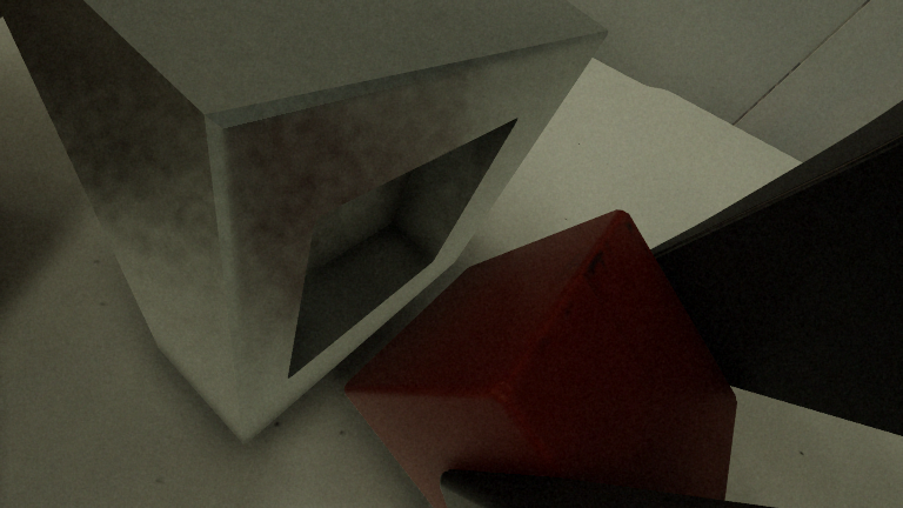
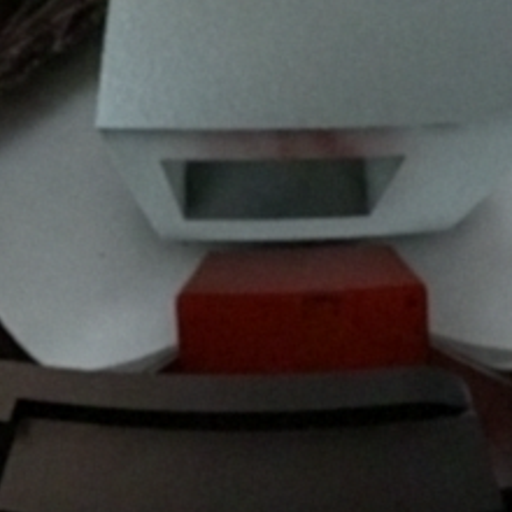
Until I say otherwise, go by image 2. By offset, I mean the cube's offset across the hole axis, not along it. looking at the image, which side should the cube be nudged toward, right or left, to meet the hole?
left
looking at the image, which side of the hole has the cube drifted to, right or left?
right
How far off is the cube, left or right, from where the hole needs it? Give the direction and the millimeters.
3.9 mm right
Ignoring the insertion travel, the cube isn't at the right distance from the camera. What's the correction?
Bring it closer to the camera.
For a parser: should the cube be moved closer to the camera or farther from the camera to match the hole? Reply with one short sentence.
It should be moved closer to the camera.
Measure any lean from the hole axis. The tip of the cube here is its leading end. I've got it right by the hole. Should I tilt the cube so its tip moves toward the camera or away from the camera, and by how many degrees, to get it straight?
Tip away from the camera, 21.9°
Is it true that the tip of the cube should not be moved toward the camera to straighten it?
Yes
